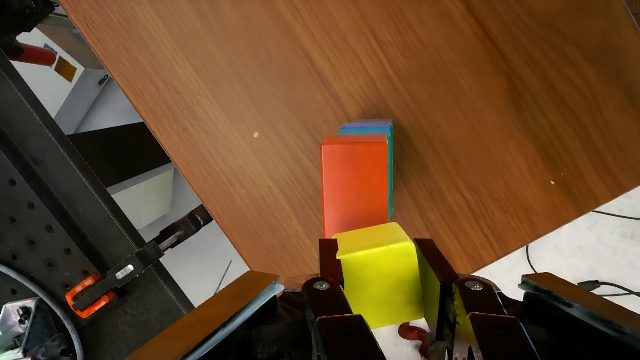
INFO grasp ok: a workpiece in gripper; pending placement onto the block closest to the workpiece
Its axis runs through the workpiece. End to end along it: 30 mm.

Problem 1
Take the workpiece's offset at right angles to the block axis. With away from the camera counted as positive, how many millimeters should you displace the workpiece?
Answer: -16.7 mm

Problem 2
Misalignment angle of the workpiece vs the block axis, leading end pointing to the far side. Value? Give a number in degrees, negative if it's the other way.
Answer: 6

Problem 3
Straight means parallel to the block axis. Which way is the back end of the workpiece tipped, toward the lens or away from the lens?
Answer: Toward the lens

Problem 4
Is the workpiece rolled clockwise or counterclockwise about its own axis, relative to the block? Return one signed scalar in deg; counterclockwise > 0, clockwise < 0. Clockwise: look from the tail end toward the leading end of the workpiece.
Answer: 9

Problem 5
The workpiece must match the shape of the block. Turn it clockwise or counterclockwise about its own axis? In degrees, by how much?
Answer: Clockwise, 9 degrees

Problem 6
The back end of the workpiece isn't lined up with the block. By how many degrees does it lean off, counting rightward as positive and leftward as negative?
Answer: +9°

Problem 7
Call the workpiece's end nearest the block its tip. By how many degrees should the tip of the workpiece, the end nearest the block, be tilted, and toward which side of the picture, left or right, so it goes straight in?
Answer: 9° to the right

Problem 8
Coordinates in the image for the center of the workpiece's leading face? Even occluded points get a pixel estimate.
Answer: (369, 260)

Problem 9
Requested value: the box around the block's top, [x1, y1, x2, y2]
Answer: [319, 141, 388, 273]

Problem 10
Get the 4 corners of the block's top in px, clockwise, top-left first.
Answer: (319, 142), (388, 141), (388, 273), (324, 272)

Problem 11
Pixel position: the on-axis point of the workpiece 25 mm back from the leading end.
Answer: (379, 283)

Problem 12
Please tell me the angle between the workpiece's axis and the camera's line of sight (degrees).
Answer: 20 degrees

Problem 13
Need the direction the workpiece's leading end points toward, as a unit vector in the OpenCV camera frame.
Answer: [-0.02, -0.14, 0.99]

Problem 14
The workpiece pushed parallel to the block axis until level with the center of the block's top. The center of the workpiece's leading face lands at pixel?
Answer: (370, 247)
